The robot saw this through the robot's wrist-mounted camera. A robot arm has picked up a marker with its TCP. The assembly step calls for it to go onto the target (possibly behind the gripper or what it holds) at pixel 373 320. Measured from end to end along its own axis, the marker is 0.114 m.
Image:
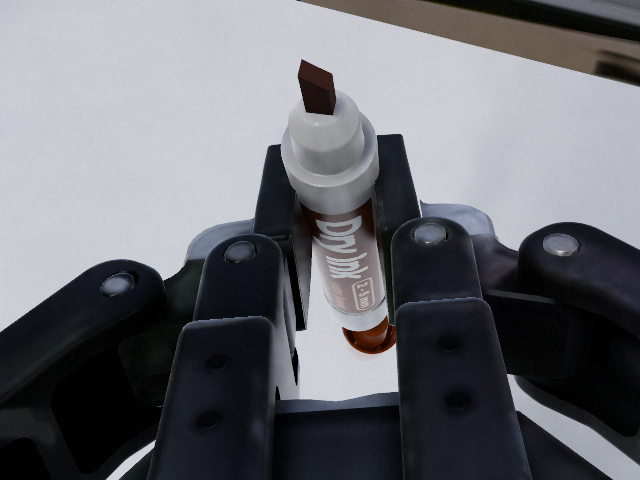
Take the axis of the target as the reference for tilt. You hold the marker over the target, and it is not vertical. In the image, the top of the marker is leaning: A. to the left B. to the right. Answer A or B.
A
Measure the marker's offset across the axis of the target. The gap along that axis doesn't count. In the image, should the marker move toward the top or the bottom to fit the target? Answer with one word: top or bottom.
bottom
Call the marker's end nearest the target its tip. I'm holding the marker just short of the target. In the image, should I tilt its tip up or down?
Up
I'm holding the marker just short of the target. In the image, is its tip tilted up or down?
Down
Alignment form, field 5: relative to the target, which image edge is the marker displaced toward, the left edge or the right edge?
Left edge
